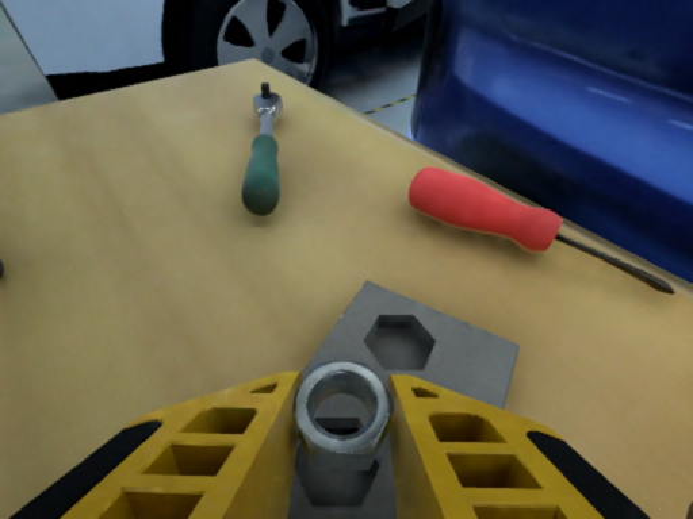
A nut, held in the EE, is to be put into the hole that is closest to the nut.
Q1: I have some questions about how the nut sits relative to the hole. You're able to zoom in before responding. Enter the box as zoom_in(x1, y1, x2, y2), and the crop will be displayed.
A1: zoom_in(230, 319, 430, 519)
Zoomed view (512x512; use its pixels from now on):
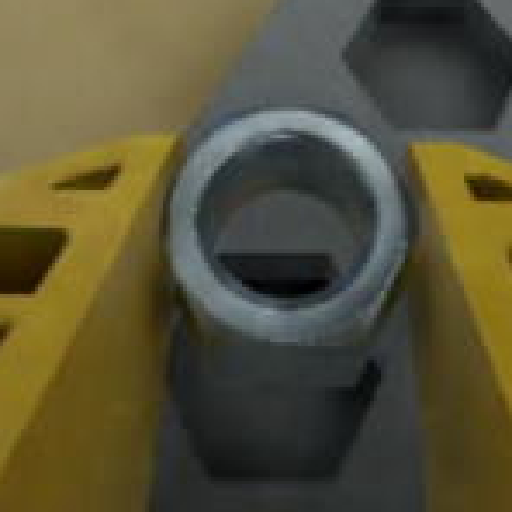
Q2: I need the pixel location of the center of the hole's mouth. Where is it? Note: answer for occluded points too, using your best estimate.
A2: (272,357)
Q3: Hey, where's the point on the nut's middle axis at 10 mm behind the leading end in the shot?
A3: (286,221)
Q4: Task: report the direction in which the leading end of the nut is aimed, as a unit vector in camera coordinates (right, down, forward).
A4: [-0.02, 0.74, 0.67]
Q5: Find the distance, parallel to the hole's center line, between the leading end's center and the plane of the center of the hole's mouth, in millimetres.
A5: Unclear from nearly end-on: about 20 to 33 mm. A look from the side would settle it.
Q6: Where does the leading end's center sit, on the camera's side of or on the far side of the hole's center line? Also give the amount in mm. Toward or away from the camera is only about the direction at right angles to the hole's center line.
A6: Far side, 2.0 mm
